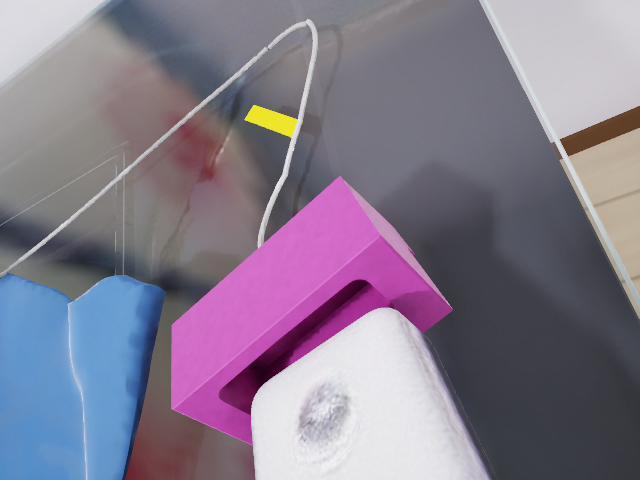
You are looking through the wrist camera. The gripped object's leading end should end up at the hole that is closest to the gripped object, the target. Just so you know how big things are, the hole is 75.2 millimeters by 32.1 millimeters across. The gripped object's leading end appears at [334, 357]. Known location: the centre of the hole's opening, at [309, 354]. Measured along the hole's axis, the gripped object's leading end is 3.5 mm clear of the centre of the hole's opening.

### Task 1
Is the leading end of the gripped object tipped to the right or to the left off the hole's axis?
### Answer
Right
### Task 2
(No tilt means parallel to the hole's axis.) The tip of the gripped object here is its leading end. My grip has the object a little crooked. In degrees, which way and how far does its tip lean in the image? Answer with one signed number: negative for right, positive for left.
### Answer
-5°
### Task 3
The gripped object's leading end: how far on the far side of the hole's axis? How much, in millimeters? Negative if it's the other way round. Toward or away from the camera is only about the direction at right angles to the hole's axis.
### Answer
2.5
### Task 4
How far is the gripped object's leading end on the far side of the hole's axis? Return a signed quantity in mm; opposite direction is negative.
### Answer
2.5
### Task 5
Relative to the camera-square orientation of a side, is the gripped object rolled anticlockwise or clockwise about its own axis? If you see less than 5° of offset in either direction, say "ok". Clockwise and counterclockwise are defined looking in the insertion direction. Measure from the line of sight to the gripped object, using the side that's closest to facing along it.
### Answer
Anticlockwise
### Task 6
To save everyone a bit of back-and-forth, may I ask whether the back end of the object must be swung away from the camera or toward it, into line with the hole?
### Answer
Toward
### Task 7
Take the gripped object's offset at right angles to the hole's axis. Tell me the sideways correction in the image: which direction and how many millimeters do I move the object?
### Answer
Left, 8.7 mm
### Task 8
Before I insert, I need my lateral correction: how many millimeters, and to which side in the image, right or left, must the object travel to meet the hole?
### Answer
8.7 mm, left
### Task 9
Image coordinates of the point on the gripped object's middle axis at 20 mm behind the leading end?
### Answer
[345, 402]
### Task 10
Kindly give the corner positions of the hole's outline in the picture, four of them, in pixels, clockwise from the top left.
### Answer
[211, 395], [358, 273], [405, 315], [267, 423]
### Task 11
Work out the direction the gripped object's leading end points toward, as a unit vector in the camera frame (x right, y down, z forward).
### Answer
[-0.19, -0.60, 0.78]
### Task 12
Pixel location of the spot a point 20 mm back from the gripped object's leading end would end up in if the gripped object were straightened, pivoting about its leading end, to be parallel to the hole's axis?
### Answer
[349, 398]
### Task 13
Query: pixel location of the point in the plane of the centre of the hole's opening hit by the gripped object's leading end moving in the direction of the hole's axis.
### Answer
[331, 351]
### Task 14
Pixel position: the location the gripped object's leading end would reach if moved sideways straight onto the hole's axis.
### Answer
[311, 361]
